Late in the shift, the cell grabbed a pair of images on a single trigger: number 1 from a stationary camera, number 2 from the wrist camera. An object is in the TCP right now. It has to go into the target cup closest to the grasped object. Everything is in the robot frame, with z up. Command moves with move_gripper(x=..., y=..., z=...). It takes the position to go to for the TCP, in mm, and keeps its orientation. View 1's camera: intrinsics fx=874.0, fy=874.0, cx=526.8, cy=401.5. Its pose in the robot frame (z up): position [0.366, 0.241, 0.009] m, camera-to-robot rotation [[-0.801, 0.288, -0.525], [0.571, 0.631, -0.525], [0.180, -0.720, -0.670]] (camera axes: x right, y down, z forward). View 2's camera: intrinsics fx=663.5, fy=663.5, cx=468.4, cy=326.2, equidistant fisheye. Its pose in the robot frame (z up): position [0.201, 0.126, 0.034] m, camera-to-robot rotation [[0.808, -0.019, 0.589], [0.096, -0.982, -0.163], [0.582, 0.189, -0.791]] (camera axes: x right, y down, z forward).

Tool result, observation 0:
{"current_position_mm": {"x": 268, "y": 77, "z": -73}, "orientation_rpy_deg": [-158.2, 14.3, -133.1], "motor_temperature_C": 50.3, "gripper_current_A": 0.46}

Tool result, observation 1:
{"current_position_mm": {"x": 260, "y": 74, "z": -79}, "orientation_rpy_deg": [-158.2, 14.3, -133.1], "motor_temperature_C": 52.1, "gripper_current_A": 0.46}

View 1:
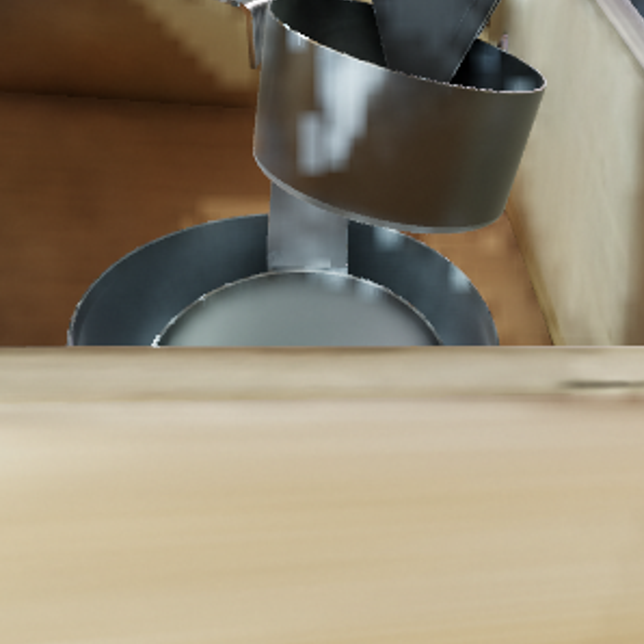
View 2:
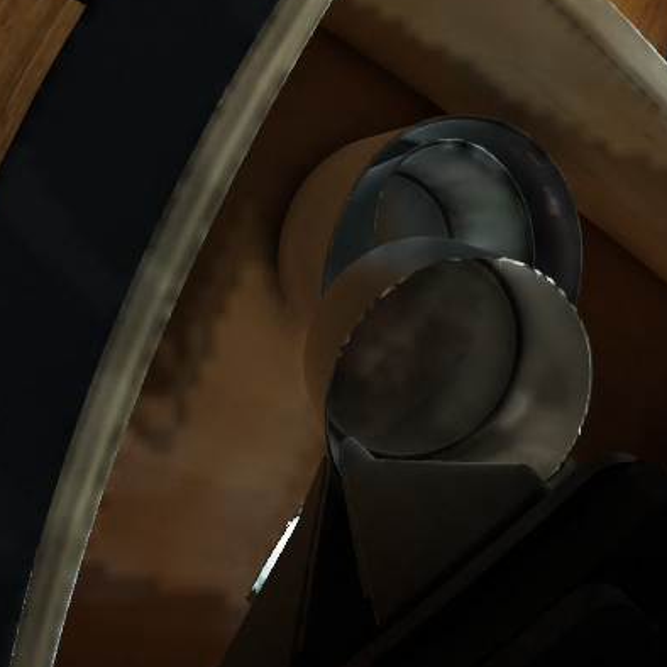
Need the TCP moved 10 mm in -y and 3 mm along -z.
move_gripper(x=260, y=64, z=-82)
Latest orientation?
[-158.2, 14.3, -133.1]
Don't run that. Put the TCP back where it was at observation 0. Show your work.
Now at {"x": 260, "y": 74, "z": -79}
Move by {"x": 8, "y": 3, "z": 6}
x: 260 + 8 = 268
y: 74 + 3 = 77
z: -79 + 6 = -73
Final answer: move_gripper(x=268, y=77, z=-73)
